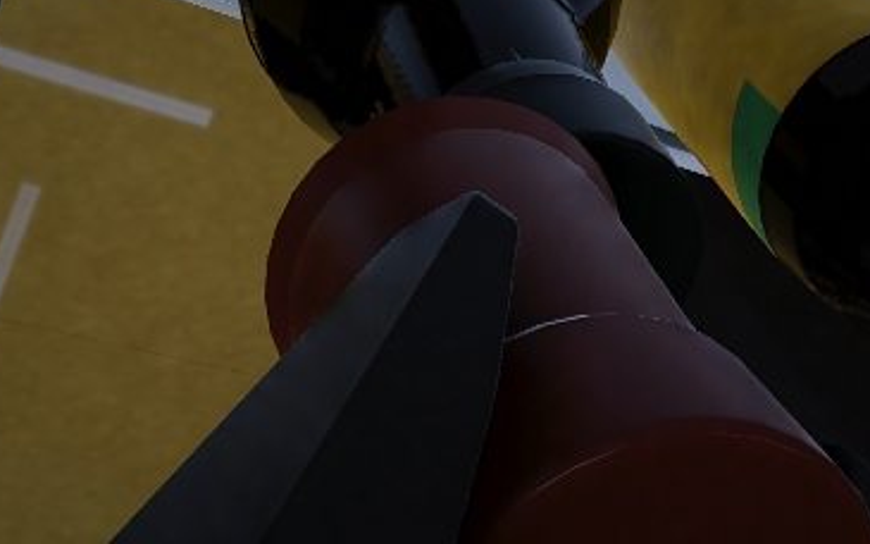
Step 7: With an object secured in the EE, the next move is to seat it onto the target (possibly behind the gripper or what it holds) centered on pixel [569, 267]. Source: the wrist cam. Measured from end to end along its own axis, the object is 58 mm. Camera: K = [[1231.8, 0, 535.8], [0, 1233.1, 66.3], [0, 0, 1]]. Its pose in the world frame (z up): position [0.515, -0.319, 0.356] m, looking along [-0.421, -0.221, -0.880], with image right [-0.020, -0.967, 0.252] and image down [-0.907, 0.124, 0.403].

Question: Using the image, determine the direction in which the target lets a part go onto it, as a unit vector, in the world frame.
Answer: [0.00, 0.00, -1.00]
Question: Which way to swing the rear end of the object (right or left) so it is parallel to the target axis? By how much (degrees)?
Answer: left, 6°
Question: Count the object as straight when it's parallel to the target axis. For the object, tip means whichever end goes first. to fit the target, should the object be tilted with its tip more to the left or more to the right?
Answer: right
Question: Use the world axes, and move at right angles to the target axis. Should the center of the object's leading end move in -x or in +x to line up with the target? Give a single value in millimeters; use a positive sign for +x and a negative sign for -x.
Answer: -6.3
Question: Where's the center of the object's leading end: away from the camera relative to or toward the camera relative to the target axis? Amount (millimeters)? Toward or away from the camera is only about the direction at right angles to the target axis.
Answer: toward, 10.5 mm
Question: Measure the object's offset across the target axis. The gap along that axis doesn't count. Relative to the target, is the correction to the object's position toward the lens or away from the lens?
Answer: Away from the lens
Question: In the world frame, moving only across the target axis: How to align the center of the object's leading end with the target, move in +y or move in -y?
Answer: -y
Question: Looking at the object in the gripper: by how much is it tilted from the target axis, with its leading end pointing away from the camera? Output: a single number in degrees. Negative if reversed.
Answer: 8
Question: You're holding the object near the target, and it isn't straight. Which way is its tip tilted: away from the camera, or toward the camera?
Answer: away
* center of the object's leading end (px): (452, 276)
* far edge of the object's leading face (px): (519, 420)
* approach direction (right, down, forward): [-0.25, -0.40, 0.88]
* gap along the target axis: 7.1 mm
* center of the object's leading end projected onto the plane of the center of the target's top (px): (439, 240)
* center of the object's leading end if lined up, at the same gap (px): (587, 303)
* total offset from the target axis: 16.0 mm
